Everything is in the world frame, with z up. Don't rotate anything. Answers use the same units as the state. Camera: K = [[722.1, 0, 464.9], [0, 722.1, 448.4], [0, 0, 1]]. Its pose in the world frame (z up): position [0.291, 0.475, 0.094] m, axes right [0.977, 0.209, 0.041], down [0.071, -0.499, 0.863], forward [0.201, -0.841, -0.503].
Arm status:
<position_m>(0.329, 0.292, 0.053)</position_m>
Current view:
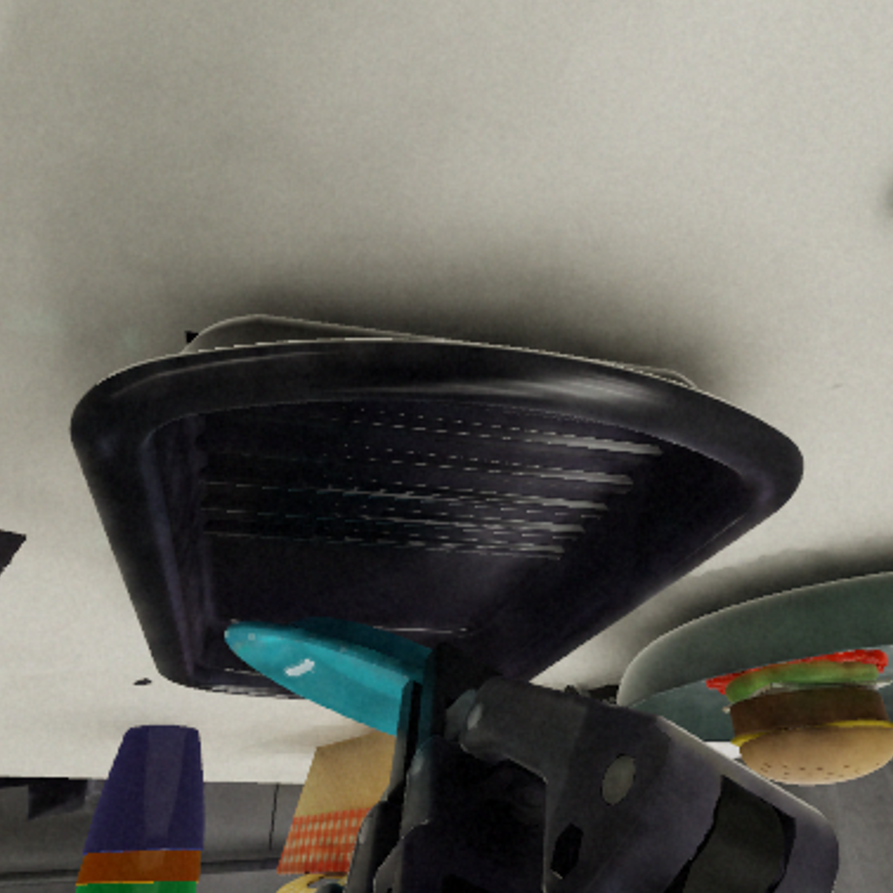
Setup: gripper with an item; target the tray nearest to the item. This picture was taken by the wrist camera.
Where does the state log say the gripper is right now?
(0.329, 0.292, 0.053)

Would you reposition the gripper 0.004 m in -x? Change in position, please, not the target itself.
(-0.004, 0.000, 0.000)
